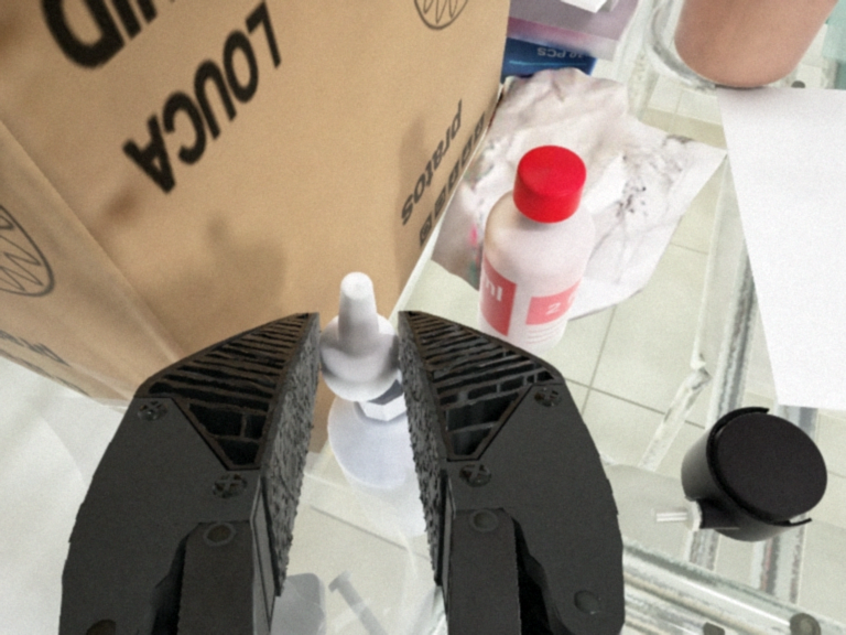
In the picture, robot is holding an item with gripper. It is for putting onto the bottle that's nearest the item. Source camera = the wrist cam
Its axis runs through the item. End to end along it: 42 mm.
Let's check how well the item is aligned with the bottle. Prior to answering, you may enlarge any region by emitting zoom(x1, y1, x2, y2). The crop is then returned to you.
zoom(270, 210, 490, 430)
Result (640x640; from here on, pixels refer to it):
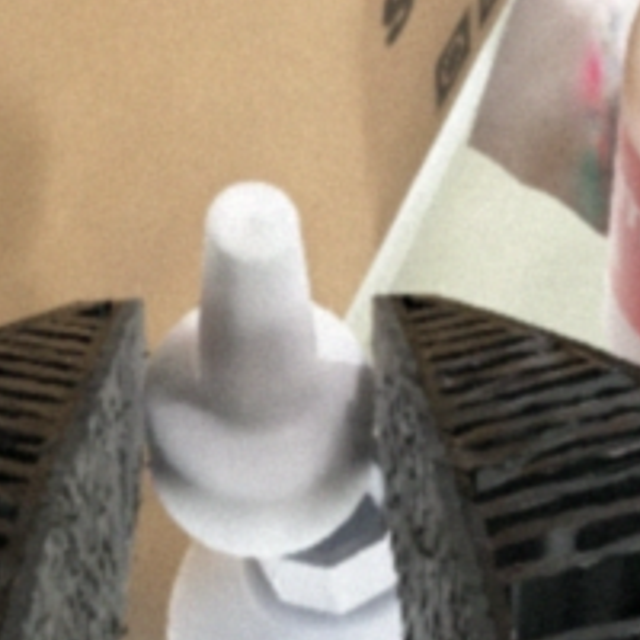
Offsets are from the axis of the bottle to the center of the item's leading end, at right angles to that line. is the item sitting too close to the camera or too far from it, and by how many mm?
too far from the camera, 2.6 mm
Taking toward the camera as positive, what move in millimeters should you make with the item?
2.6 mm
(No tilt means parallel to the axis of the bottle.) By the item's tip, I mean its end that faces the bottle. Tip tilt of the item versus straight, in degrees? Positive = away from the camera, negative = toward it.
+5°
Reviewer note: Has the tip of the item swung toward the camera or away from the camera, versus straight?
The tip has swung 5° away from the camera.
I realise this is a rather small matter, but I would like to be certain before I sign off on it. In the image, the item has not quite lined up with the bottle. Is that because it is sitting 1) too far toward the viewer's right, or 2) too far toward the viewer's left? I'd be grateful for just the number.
2
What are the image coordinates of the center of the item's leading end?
(262, 455)
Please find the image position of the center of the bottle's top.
(320, 492)
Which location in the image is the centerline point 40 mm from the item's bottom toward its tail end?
(252, 231)
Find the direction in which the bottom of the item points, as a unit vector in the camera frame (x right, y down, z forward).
[-0.07, 0.45, 0.89]
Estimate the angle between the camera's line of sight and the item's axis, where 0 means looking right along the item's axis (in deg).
22°
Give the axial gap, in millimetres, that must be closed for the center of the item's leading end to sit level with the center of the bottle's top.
4.8 mm
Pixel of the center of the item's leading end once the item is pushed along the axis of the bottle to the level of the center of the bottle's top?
(268, 478)
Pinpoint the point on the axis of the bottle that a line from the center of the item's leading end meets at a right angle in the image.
(315, 469)
